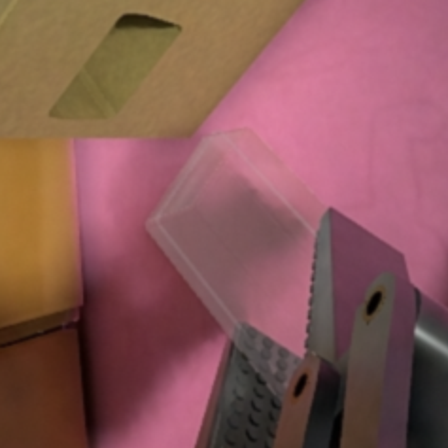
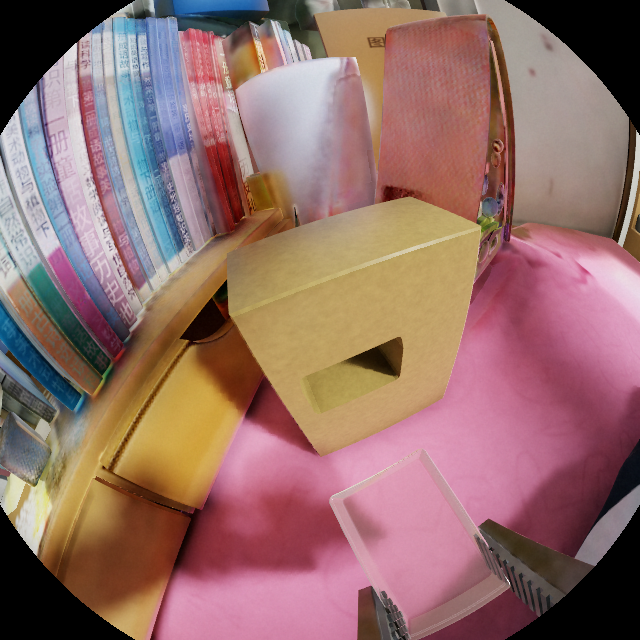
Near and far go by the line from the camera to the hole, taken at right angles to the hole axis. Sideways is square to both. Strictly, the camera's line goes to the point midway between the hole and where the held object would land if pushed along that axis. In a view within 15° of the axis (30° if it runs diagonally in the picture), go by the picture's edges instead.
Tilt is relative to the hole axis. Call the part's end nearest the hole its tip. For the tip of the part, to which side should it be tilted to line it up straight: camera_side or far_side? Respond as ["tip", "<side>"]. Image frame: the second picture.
["tip", "far_side"]

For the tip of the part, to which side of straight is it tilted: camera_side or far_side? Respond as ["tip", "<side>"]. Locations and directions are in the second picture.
["tip", "camera_side"]

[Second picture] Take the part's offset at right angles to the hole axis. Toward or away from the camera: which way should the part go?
Toward the camera

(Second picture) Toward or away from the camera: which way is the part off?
Away from the camera

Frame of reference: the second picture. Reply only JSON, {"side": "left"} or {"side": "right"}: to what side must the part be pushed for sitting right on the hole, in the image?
{"side": "right"}

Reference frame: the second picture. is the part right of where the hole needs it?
no

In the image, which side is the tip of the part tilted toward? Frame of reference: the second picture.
Left

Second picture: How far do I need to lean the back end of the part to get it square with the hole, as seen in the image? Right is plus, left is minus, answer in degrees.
-3°
